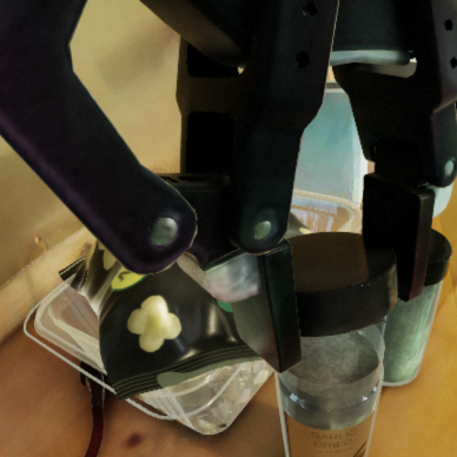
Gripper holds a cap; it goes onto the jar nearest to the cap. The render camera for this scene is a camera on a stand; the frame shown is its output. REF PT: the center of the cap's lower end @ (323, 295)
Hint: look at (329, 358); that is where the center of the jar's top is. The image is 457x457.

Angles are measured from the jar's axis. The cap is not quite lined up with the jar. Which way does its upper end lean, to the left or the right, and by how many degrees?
To the left, 6°
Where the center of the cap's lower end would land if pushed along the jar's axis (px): (322, 368)
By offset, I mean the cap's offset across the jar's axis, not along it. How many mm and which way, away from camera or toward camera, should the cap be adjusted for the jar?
5 mm away from the camera.
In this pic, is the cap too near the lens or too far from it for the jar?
Too near
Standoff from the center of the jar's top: 33 mm
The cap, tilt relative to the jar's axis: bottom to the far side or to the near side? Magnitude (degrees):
Near side, 9°
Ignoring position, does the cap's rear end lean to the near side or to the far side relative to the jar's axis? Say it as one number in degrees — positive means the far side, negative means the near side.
9
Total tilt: 11°
